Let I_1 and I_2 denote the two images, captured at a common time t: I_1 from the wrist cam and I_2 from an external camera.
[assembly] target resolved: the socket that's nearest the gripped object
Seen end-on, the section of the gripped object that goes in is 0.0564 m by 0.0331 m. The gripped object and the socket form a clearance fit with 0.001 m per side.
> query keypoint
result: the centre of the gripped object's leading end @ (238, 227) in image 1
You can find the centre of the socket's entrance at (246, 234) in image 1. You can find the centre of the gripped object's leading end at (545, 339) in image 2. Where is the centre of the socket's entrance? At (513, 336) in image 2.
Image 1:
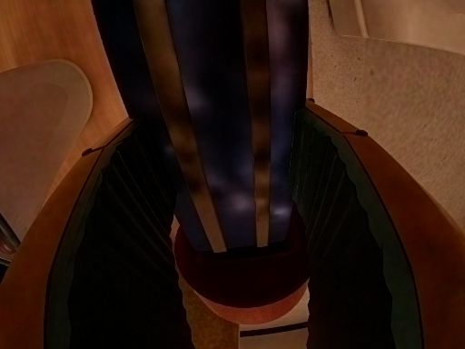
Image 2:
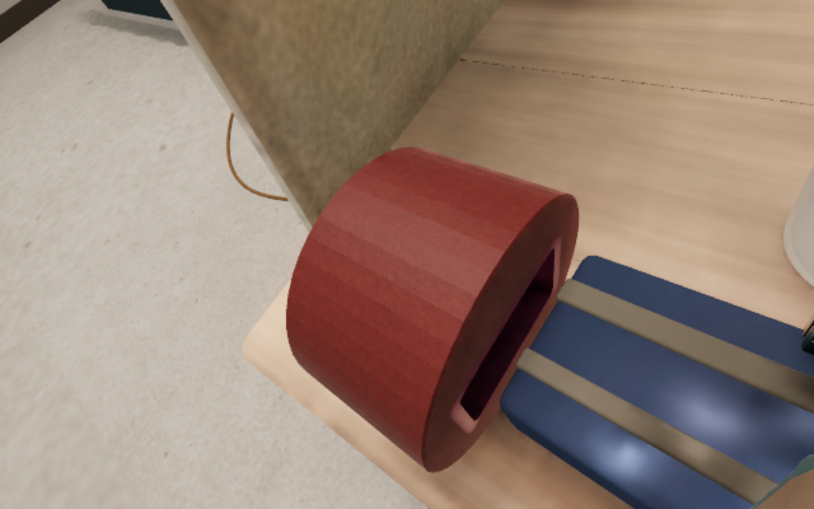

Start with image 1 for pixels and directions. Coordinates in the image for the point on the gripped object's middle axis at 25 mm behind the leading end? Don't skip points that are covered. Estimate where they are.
(234, 203)
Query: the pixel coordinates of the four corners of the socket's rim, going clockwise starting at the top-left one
(204, 218), (284, 208), (295, 250), (202, 261)
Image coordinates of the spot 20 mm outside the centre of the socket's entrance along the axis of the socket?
(243, 215)
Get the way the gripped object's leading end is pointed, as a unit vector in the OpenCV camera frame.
[0.11, 0.71, 0.70]
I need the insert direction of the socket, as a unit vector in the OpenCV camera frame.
[0.13, 0.75, 0.65]
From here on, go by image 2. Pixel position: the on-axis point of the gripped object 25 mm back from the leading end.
(626, 380)
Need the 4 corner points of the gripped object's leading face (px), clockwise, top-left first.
(585, 247), (585, 293), (509, 423), (492, 400)
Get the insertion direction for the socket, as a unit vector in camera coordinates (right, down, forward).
[-0.77, -0.38, 0.51]
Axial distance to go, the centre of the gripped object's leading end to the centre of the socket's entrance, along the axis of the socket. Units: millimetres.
9 mm
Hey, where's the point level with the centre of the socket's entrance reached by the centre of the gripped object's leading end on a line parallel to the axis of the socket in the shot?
(519, 325)
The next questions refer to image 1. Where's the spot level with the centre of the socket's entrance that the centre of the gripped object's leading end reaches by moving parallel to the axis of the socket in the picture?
(240, 235)
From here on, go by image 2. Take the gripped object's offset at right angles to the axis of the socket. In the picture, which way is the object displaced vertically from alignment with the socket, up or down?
Up
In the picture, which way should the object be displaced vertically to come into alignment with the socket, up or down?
Down
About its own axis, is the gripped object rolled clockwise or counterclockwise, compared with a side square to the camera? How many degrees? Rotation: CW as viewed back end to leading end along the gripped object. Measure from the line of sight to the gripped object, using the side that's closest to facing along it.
17° clockwise
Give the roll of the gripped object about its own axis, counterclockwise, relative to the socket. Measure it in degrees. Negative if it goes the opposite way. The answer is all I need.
+1
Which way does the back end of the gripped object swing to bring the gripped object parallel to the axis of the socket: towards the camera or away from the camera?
away
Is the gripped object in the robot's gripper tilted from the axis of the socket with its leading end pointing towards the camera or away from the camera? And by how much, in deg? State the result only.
4° away
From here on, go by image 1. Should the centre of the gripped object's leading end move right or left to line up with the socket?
right
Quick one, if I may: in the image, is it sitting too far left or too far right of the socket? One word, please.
left
